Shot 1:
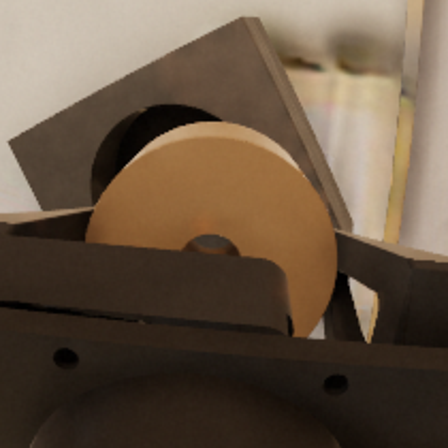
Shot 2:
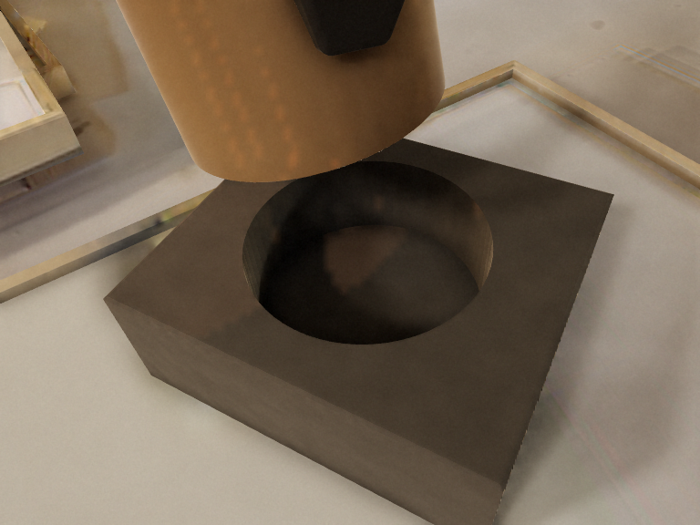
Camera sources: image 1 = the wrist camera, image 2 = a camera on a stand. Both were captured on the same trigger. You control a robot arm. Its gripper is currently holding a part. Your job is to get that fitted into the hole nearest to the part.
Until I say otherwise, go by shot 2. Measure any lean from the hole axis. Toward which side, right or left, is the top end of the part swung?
left
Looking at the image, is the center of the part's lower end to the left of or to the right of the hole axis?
left
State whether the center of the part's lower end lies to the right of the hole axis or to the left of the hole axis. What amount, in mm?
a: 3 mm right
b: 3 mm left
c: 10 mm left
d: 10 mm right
c
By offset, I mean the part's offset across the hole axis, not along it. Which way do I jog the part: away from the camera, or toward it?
toward
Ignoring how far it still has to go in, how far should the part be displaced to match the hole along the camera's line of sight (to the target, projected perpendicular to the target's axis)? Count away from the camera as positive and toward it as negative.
-20 mm
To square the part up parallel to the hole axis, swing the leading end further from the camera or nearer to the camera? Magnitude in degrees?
further, 8.3°
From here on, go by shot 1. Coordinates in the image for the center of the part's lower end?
[213, 223]
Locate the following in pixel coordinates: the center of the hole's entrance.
[173, 193]
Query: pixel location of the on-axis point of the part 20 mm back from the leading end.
[212, 238]
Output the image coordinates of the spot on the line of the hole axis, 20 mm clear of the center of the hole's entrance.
[158, 207]
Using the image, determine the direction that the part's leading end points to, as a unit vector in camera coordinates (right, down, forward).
[0.11, -0.28, 0.95]
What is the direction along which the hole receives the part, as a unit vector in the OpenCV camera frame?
[0.31, -0.33, 0.89]
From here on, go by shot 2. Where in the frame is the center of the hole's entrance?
[365, 239]
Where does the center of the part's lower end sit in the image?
[314, 109]
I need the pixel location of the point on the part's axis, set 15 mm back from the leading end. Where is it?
[298, 54]
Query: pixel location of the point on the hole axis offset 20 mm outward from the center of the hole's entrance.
[362, 185]
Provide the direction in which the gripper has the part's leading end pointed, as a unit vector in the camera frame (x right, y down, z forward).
[0.24, 0.74, 0.63]
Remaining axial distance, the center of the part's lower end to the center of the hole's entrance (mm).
30 mm
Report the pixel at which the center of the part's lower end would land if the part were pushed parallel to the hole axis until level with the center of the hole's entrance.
[326, 195]
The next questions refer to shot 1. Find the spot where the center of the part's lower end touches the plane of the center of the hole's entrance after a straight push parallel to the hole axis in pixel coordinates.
[230, 200]
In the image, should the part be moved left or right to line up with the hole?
Left
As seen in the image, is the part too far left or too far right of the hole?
Too far right
